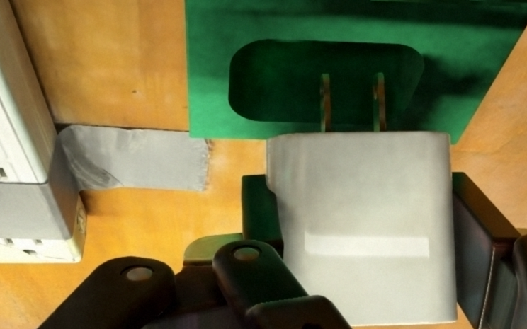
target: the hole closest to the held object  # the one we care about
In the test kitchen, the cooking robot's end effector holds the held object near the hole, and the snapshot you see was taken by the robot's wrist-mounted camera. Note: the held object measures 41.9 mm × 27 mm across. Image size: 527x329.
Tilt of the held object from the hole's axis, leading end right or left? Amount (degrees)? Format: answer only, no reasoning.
3° right
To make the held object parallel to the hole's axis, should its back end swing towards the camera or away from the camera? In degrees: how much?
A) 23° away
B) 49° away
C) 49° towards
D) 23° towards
D
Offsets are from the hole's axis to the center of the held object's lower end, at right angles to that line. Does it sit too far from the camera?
No.
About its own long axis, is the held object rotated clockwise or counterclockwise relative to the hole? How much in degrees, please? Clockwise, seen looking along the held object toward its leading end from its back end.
2° counterclockwise
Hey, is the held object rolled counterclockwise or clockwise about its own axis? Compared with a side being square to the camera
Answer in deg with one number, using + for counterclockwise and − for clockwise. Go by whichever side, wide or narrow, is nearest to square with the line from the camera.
-11
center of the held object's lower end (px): [351, 74]
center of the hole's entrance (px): [323, 85]
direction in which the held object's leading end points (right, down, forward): [-0.03, -1.00, 0.05]
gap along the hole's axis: 1.7 mm
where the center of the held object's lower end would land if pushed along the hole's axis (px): [350, 68]
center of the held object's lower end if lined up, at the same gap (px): [323, 91]
